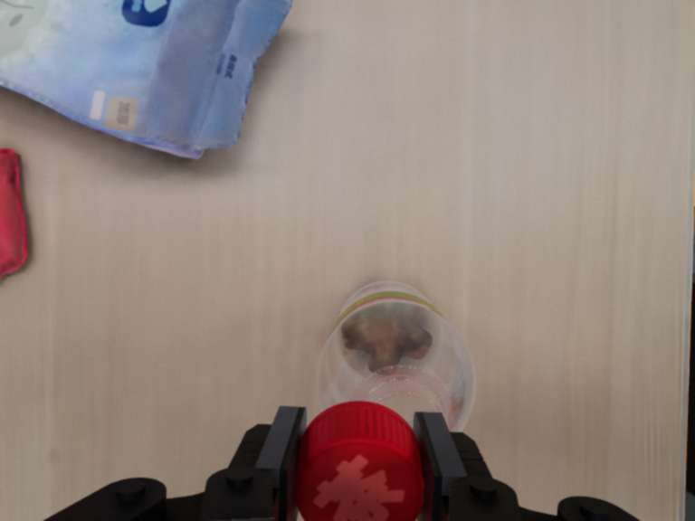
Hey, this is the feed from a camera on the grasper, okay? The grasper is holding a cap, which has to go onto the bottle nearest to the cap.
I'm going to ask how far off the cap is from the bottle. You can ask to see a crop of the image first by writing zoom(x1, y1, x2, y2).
zoom(220, 201, 540, 521)
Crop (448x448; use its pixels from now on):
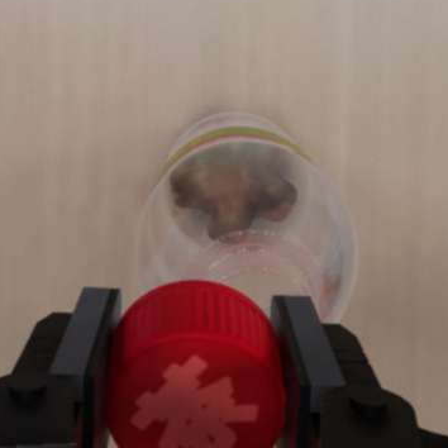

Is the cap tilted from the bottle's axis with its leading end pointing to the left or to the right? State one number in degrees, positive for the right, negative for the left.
-1.2

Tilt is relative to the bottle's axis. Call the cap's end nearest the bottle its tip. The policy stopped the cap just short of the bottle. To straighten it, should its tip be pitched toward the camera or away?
Its tip should be pitched away from the camera.

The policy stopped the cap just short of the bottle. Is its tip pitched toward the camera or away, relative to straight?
Its tip is pitched toward the camera.

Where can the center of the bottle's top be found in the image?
(257, 330)

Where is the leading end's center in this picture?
(194, 354)

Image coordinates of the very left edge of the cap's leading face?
(111, 356)

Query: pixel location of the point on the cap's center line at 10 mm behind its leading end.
(194, 390)

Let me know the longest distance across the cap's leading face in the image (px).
167

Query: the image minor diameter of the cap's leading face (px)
147

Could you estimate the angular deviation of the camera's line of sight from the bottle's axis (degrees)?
18.3

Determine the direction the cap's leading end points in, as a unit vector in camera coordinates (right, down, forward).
[0.03, -0.25, 0.97]

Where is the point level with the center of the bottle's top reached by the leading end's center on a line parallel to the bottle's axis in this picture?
(197, 327)

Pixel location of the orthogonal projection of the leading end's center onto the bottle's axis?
(261, 358)
